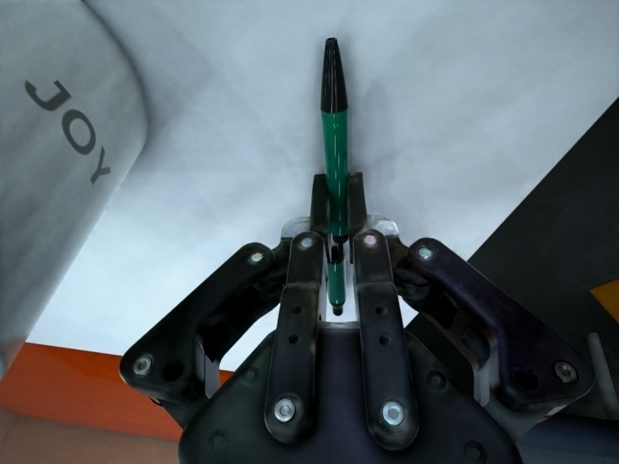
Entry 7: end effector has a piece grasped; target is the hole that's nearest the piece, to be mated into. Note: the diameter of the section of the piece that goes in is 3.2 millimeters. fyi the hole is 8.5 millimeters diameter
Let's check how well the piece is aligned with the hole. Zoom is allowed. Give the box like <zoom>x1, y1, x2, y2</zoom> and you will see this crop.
<zoom>290, 190, 390, 290</zoom>
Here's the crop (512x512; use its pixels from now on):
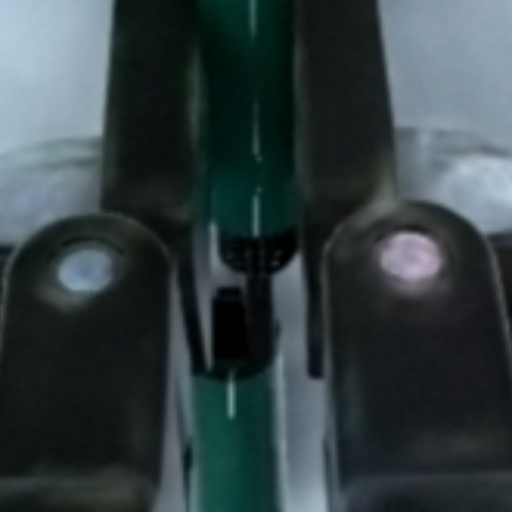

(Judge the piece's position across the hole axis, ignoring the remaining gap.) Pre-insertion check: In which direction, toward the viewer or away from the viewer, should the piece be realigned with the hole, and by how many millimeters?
Away from the viewer, 3.1 mm

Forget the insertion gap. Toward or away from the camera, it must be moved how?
Away from the camera

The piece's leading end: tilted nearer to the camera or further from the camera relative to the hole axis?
Further
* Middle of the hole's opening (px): (229, 330)
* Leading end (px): (261, 345)
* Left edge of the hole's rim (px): (189, 332)
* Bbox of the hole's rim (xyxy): [190, 302, 268, 358]
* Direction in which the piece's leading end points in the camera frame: [0.10, 0.70, 0.71]
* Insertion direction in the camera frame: [0.09, 0.74, 0.66]

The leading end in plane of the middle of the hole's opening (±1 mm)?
Yes
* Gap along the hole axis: 0.6 mm
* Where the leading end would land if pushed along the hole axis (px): (262, 349)
